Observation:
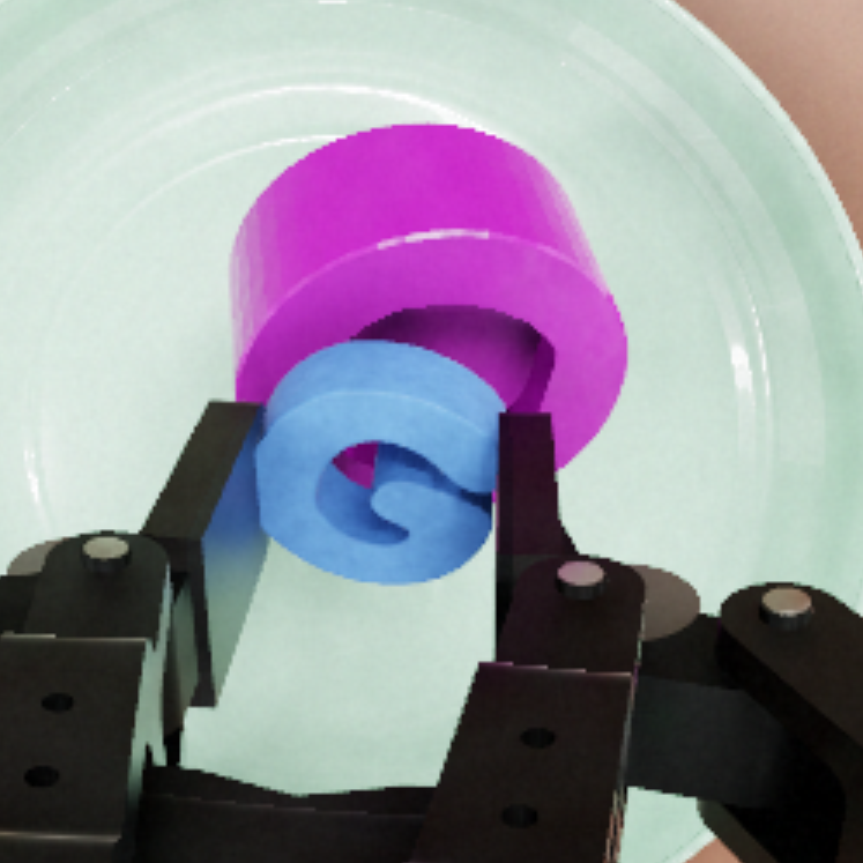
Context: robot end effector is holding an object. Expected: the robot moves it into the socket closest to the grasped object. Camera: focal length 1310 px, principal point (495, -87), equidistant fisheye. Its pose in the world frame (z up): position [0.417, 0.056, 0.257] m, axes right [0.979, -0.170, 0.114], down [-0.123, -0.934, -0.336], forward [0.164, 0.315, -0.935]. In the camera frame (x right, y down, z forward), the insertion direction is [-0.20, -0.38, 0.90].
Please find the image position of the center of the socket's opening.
(436, 392)
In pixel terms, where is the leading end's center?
(383, 435)
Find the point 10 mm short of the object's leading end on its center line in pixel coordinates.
(377, 481)
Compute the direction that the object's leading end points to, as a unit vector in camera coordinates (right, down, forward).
[0.00, -0.22, 0.97]
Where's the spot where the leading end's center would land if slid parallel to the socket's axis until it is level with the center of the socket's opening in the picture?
(376, 396)
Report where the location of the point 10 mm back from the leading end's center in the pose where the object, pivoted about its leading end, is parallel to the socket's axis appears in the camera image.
(394, 490)
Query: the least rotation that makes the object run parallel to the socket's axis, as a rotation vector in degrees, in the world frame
[11, 8, 7]
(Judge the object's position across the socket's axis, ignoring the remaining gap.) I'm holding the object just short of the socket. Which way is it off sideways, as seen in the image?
Left.
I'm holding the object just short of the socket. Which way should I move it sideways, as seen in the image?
Right.
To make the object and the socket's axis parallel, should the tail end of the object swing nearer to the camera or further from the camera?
Further
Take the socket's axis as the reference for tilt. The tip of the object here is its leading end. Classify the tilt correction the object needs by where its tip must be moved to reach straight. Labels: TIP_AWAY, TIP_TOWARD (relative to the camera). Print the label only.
TIP_TOWARD
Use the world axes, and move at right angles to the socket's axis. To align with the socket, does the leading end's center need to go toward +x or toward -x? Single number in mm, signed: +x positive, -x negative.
8.1
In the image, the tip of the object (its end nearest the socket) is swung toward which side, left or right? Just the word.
right
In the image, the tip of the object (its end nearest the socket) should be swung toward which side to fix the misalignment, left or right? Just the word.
left
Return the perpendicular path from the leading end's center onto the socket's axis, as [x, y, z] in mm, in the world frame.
[8.1, -0.7, -0.6]
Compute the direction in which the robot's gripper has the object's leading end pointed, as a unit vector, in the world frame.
[0.19, 0.52, -0.84]
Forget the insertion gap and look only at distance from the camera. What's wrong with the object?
Too close to the camera.
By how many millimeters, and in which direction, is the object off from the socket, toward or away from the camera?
1.4 mm toward the camera
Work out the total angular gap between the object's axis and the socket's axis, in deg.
15°
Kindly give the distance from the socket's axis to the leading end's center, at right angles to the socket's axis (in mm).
8.2 mm
